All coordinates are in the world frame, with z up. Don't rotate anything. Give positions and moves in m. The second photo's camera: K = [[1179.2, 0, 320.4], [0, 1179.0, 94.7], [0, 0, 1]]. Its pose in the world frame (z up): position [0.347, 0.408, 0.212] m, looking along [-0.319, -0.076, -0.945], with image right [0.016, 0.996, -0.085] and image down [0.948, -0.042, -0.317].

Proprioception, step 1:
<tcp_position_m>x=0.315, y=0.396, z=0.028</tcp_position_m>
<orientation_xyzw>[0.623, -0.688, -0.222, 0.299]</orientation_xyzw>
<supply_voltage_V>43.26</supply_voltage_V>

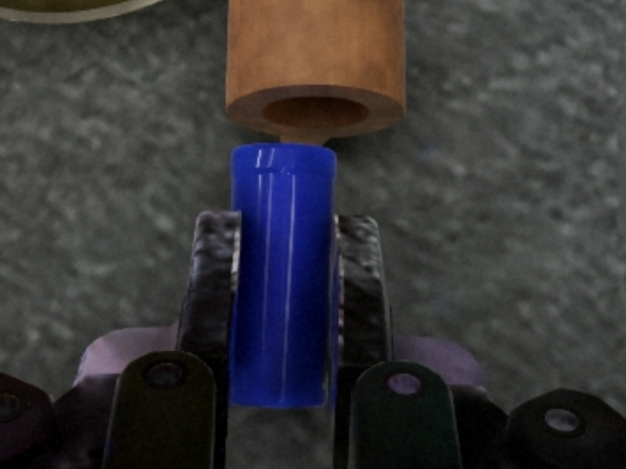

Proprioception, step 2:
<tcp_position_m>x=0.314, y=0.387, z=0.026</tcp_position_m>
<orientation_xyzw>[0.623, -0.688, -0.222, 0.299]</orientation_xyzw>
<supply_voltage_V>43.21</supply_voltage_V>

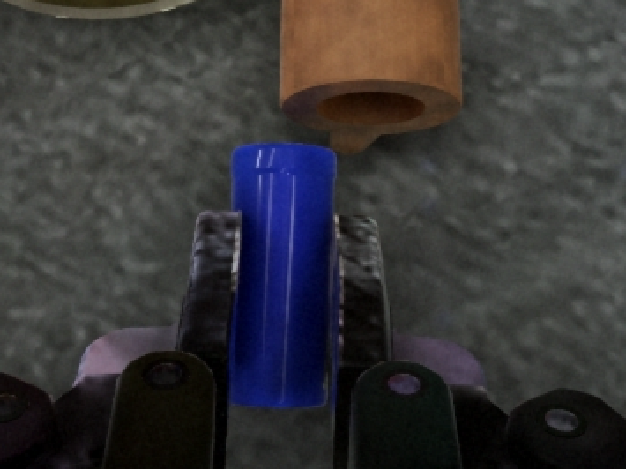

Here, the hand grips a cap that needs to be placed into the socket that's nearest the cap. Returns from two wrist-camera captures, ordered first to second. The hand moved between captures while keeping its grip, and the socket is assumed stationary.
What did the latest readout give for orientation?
[0.623, -0.688, -0.222, 0.299]

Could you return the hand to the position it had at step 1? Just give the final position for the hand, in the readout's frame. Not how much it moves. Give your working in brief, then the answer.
Now at x=0.314, y=0.387, z=0.026
Move by x=0.001, y=0.009, z=0.002
x: 0.314 + 0.001 = 0.315
y: 0.387 + 0.009 = 0.396
z: 0.026 + 0.002 = 0.028
Final answer: x=0.315, y=0.396, z=0.028
